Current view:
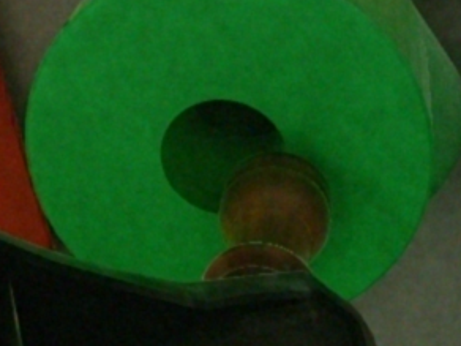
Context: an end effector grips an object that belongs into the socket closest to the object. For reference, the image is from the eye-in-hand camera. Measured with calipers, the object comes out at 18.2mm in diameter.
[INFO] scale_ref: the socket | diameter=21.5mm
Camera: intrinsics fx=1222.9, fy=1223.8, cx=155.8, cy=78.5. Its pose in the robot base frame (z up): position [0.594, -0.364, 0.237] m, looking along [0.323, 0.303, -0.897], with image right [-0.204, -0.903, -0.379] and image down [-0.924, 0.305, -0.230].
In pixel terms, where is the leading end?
(277, 198)
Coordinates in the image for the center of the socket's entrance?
(223, 158)
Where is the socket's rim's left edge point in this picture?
(160, 144)
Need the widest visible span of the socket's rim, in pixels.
129
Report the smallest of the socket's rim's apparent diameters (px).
113
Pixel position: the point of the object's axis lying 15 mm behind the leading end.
(269, 244)
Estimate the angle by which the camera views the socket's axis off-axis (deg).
28
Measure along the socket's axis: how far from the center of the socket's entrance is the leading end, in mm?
2 mm
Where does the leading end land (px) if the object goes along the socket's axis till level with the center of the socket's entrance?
(278, 193)
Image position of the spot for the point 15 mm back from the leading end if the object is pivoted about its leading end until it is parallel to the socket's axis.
(269, 244)
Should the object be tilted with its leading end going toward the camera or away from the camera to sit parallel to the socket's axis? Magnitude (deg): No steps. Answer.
0 degrees
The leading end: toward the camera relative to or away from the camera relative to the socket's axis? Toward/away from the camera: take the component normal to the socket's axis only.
Away
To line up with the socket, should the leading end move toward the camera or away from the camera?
Toward
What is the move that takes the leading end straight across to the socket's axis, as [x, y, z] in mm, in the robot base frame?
[7.2, 6.4, 5.6]
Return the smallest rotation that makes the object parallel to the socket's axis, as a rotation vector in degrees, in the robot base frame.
[0, 0, 0]
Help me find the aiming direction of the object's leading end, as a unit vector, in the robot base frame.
[0.61, 0.00, -0.79]
